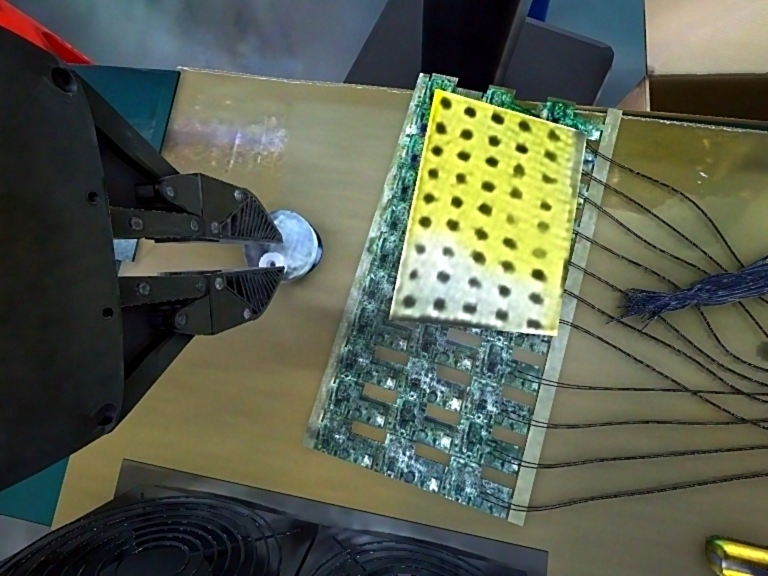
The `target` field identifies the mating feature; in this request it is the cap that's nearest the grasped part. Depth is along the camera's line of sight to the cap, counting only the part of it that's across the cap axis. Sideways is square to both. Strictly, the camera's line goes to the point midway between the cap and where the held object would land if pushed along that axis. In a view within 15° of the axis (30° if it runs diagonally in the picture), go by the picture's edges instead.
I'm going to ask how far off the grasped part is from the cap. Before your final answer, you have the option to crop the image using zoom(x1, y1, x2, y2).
zoom(160, 140, 360, 340)
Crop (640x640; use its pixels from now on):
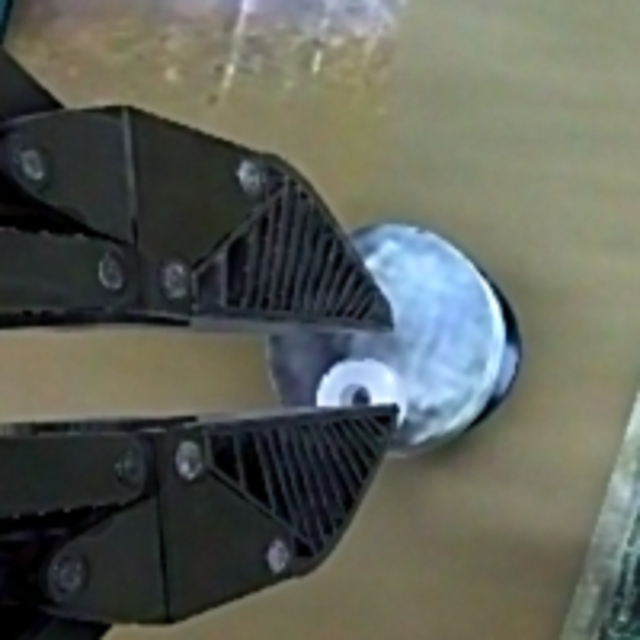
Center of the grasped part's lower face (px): (367, 401)
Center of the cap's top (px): (375, 334)
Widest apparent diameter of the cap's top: 236 px
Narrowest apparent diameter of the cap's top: 219 px
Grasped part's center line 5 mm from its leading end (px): (355, 399)
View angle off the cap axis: 28°
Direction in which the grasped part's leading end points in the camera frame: [0.10, 0.02, 0.99]
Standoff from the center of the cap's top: 5.1 mm
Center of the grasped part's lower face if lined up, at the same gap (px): (365, 327)
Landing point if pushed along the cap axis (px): (377, 407)
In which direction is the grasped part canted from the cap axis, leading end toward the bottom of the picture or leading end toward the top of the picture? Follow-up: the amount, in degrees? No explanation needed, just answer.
6° up
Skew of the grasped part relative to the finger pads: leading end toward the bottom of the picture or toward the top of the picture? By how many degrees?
Unclear from this view: probably between 3° down and 32° down. I'd look again from closer, or from another side.
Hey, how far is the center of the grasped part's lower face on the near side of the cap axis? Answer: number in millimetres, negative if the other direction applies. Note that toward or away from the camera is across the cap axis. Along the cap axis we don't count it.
8.1
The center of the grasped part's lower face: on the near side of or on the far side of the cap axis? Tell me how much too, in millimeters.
8.1 mm to the near side
